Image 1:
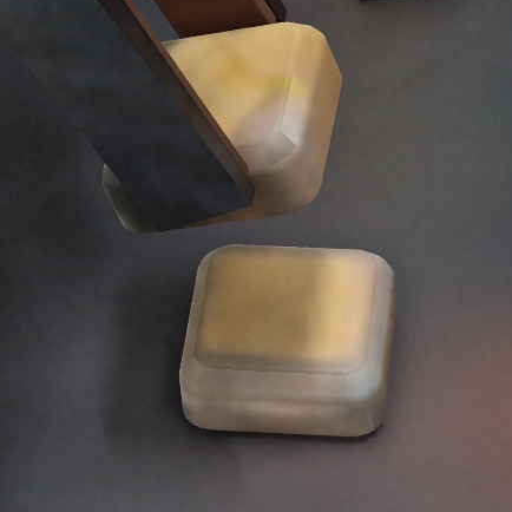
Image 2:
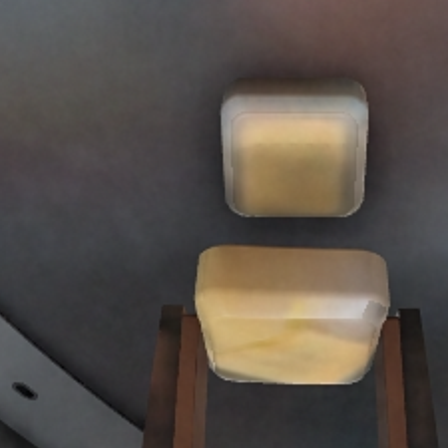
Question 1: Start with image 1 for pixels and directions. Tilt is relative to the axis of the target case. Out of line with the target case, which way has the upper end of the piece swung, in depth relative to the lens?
Away from the lens
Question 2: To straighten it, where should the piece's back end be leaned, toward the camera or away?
It should be leaned toward the camera.
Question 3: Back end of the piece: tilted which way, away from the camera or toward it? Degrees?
Away from the camera, 3°
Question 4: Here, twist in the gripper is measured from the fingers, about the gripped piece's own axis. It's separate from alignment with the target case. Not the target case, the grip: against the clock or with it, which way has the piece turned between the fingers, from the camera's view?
with
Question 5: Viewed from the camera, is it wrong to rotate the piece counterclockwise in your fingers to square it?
No
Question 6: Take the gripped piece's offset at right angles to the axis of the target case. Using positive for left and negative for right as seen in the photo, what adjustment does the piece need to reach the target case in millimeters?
-6 mm
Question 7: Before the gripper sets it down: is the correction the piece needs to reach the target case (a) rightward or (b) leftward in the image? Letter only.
a
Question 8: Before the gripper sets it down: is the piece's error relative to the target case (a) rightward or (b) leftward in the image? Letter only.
b
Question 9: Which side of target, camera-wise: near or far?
Far.
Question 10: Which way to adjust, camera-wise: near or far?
Near.
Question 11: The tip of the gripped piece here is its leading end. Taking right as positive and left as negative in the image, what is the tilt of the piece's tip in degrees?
16°
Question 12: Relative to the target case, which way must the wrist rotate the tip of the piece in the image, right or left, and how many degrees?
Left, 16 degrees
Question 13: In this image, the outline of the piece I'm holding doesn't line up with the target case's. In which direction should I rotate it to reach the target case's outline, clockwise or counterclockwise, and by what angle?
Counterclockwise, 2°.
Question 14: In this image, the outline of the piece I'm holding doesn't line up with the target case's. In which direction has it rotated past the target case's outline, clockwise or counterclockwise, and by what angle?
Clockwise, 2°.
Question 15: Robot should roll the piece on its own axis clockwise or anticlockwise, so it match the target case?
anticlockwise
